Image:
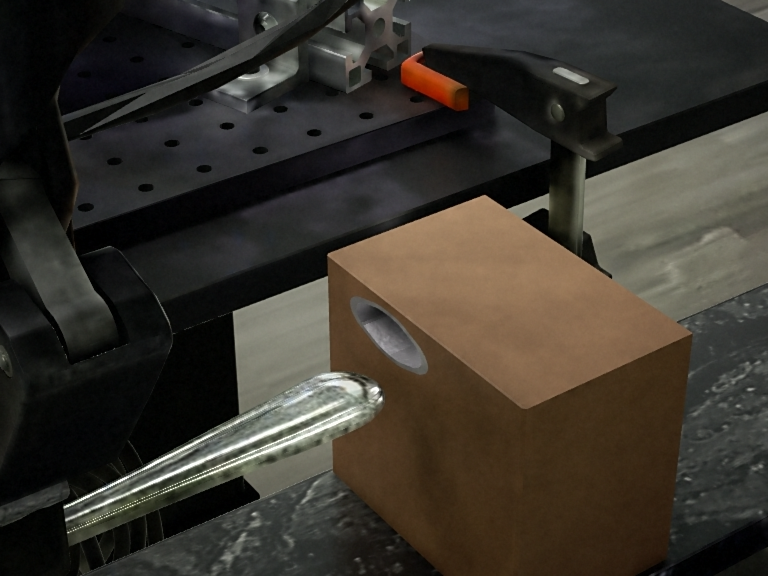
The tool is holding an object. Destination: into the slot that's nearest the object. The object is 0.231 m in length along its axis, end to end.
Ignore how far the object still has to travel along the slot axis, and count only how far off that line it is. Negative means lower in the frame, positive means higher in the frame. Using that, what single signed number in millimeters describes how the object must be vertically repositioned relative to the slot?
+10.1 mm
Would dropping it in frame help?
No
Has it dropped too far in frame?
Yes
